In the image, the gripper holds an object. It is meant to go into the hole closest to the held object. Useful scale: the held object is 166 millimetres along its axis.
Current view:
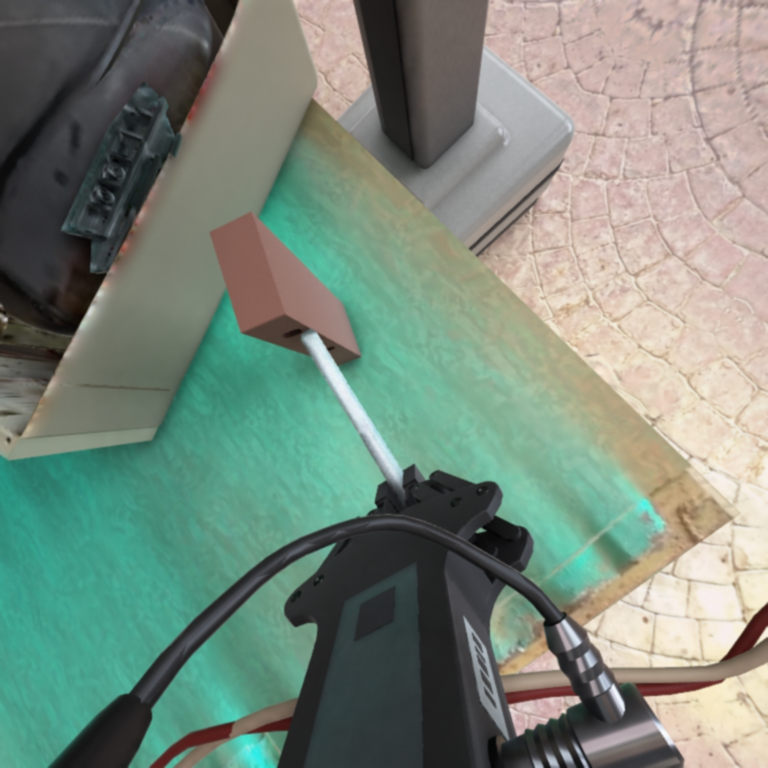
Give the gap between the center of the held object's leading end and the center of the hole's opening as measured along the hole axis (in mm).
1.5

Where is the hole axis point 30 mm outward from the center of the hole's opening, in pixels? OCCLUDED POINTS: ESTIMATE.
[308, 382]

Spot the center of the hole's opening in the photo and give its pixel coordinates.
[292, 333]

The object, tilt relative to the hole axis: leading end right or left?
left

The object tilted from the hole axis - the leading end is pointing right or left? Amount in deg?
12° left

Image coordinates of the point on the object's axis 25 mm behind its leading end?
[329, 368]

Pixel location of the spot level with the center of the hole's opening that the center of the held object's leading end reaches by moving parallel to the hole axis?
[306, 330]

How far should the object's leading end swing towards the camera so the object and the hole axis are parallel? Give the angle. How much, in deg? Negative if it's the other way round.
2

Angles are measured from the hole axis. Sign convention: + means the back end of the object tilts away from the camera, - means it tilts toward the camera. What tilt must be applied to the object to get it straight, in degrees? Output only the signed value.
+2

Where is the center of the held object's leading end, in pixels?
[307, 333]

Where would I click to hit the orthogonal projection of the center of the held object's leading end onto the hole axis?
[293, 335]
